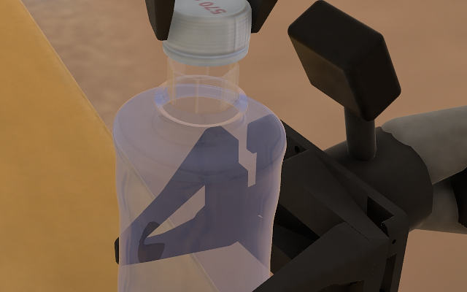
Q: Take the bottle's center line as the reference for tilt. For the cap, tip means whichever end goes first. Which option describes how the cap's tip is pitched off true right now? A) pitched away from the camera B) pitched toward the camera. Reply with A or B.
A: B

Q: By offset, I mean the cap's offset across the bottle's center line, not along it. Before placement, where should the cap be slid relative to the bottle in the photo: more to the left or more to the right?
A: It should be slid more to the left.

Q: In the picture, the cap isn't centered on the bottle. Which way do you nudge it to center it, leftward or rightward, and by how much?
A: Leftward, 0.8 mm

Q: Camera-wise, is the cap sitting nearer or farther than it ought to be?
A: nearer
